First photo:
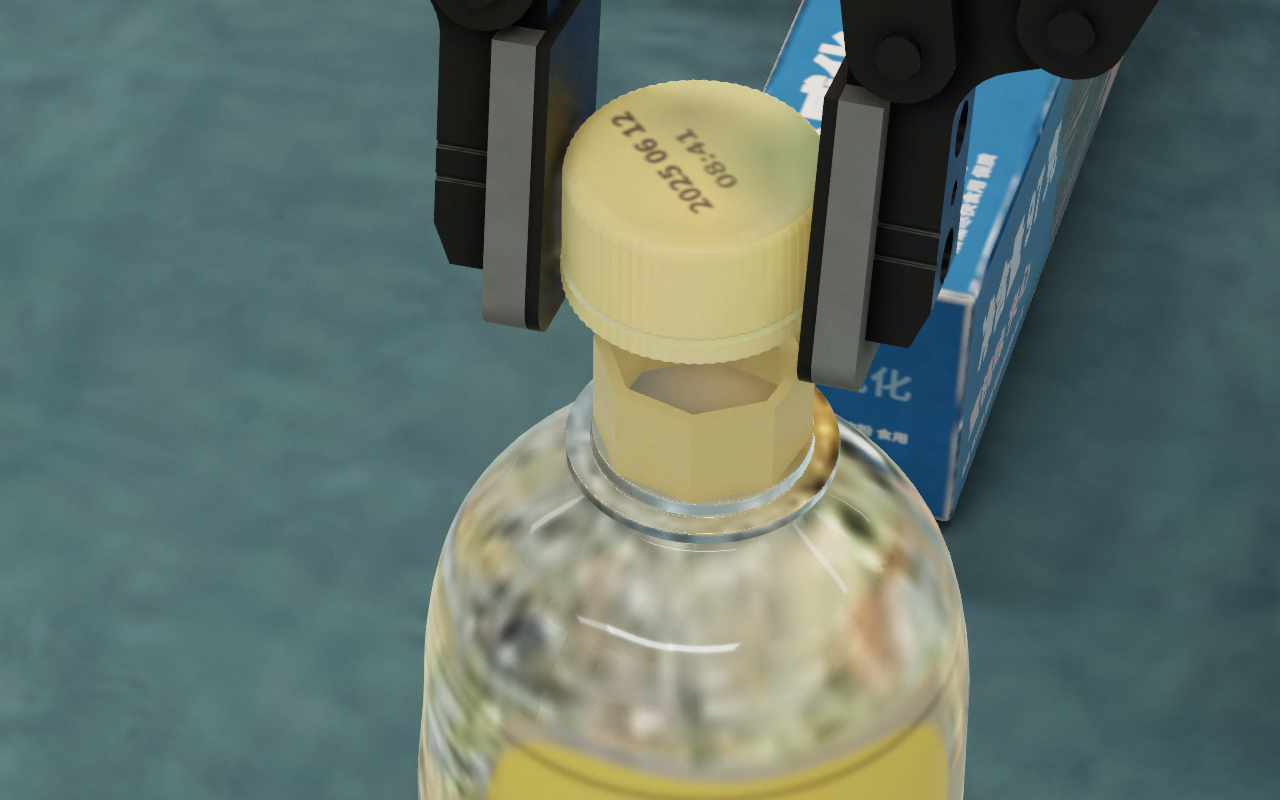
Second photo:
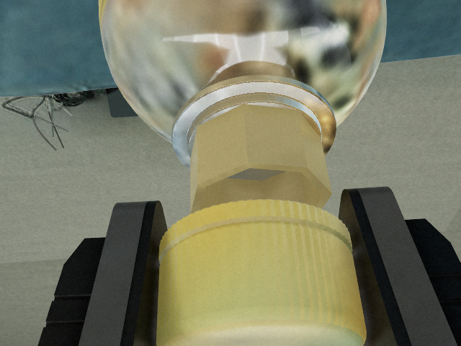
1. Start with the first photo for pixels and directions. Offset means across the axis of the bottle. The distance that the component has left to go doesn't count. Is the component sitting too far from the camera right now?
Yes

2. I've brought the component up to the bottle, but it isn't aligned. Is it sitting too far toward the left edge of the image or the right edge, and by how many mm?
The left edge, 1.2 mm
